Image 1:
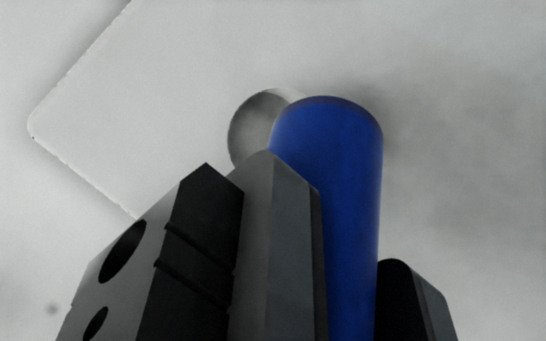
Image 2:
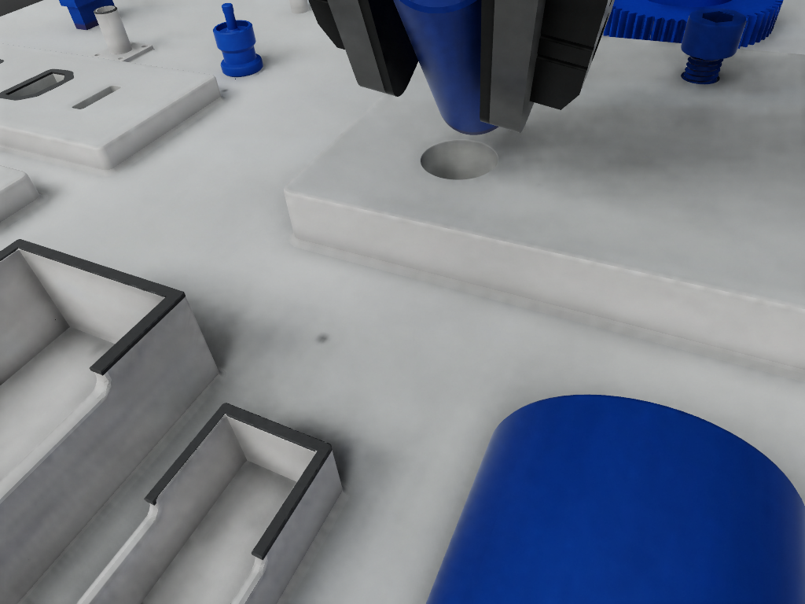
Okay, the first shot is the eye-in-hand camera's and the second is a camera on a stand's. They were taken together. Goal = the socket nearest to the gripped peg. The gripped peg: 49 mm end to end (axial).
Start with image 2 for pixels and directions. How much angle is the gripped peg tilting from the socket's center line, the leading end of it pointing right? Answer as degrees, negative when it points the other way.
+6
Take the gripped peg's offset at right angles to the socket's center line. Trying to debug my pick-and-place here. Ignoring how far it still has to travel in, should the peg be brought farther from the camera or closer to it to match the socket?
Closer
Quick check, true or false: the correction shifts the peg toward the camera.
True
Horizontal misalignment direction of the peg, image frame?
right
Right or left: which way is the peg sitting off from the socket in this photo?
right
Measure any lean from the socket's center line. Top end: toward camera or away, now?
toward
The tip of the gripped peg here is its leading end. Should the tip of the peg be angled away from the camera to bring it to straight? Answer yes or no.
no
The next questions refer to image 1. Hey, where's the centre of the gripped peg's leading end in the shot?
(327, 139)
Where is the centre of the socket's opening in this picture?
(278, 140)
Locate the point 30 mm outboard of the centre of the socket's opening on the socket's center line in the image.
(341, 151)
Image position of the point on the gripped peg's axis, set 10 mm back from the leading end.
(319, 188)
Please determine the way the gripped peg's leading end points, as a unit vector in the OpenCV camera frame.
[0.17, -0.69, 0.71]
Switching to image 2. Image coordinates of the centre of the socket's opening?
(459, 158)
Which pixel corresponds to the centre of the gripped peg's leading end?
(476, 97)
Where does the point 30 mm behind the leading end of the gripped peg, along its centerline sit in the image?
(460, 23)
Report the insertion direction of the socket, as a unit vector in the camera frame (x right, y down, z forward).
[0.06, 0.72, 0.69]
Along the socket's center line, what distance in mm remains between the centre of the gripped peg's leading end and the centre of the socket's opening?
13.0 mm
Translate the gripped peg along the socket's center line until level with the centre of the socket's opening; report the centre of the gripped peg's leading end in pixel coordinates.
(475, 153)
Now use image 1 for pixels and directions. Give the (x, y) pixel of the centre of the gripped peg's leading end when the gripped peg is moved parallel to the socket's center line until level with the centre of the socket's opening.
(302, 135)
